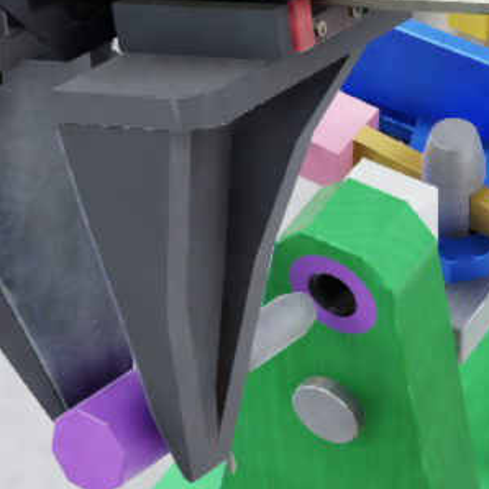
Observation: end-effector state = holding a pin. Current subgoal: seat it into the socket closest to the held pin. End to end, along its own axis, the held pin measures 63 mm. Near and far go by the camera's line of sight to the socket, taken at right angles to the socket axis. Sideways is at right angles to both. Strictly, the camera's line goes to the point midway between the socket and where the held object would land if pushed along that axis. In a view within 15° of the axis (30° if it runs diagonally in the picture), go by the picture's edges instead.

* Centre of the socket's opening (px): (332,294)
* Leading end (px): (303,307)
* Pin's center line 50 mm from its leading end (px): (135,421)
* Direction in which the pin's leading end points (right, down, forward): [0.51, -0.34, 0.79]
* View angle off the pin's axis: 41°

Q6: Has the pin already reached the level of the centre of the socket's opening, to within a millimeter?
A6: No
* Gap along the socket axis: 8.0 mm
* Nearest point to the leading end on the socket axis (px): (310,323)

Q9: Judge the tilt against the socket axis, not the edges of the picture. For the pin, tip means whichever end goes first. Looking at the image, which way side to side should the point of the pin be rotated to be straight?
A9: Left

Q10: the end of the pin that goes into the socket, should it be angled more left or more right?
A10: left

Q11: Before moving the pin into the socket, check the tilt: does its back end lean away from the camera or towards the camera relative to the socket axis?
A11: Towards

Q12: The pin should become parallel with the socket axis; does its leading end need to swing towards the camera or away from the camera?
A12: Towards

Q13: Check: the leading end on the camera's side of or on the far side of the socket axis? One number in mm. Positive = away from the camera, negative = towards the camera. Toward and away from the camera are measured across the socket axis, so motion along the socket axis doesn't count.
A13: -2.6

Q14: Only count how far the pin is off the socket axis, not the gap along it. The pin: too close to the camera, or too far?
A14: Too close
